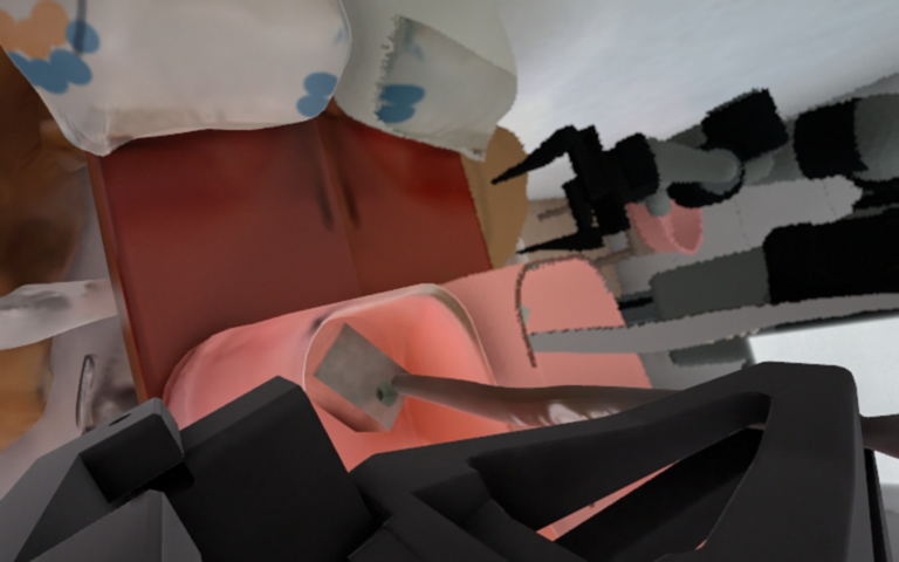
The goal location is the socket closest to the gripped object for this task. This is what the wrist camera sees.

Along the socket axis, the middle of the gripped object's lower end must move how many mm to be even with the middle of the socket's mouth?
6.9 mm

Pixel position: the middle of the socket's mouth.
x=387, y=393

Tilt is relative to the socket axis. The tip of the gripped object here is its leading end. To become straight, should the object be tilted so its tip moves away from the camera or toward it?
It should be tilted so its tip moves toward the camera.

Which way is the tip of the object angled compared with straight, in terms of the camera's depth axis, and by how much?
Away from the camera, 10°

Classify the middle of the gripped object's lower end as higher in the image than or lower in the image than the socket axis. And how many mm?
3.3 mm higher

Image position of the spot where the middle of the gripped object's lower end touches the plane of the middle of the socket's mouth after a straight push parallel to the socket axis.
x=390, y=384

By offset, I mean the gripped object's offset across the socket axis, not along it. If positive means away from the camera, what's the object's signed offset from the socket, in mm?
+2.0 mm

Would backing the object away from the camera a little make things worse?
Yes

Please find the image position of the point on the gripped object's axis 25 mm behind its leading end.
x=430, y=389

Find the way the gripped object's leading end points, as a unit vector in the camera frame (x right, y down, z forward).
[-0.52, 0.09, 0.85]

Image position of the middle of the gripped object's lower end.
x=400, y=383

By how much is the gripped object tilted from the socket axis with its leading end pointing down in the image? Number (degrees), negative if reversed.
-8

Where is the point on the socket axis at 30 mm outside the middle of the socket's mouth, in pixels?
x=432, y=388

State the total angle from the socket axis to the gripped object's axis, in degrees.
13
